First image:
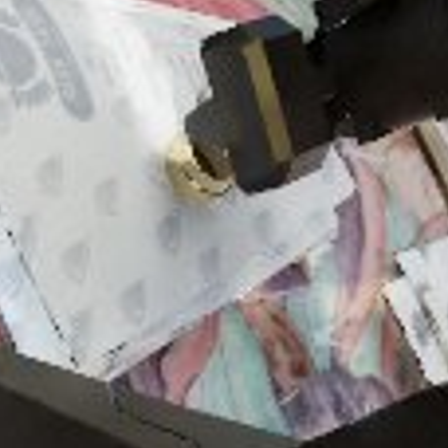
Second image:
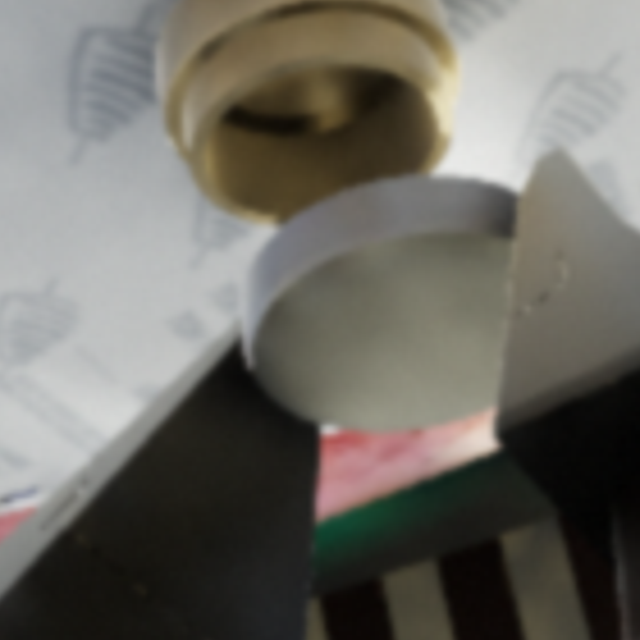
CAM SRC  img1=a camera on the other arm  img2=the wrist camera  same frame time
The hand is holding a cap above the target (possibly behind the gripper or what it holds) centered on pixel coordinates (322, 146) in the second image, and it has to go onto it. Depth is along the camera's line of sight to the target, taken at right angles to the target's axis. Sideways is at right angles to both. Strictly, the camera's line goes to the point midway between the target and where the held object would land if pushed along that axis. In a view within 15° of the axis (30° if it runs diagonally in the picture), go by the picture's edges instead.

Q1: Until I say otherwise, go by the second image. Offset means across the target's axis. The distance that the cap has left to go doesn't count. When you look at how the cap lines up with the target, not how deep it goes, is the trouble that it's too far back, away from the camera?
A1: Yes
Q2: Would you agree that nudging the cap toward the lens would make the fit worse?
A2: No
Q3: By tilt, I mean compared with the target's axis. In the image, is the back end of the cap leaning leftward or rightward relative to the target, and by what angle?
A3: Leftward, 2°
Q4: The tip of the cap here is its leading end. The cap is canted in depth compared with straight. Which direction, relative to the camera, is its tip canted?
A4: Away from the camera
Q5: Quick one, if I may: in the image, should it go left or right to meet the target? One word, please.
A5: left
